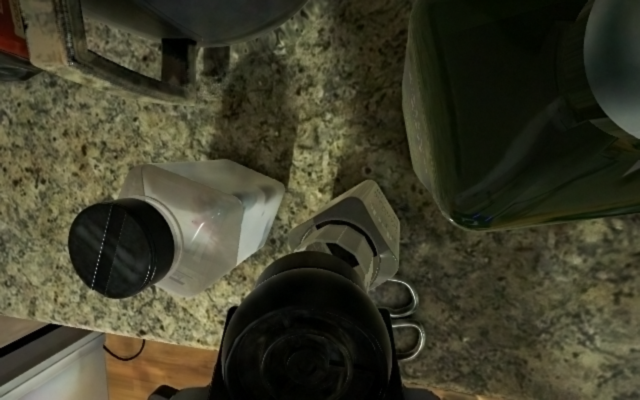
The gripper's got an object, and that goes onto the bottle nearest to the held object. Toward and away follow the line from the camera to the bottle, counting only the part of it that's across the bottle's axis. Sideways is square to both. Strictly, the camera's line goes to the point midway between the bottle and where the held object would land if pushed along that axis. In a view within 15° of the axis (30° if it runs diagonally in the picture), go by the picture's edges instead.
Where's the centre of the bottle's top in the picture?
[325, 280]

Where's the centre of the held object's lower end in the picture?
[309, 305]

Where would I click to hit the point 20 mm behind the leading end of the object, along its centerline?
[308, 336]

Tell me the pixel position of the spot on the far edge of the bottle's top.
[305, 313]

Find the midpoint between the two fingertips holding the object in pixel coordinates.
[308, 317]

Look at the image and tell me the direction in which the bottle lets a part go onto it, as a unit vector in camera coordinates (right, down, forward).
[0.23, -0.15, 0.96]

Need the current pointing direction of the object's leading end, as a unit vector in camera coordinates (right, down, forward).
[0.00, -0.23, 0.97]

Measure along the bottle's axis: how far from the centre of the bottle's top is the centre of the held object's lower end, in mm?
26.6 mm

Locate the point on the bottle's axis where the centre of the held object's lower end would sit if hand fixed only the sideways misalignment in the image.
[310, 305]

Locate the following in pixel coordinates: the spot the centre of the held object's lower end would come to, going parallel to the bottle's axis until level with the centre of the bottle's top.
[324, 280]

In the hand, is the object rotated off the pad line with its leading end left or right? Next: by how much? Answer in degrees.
1° right

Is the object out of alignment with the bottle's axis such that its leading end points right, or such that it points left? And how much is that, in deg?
14° left

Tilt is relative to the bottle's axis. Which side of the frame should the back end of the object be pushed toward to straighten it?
Left
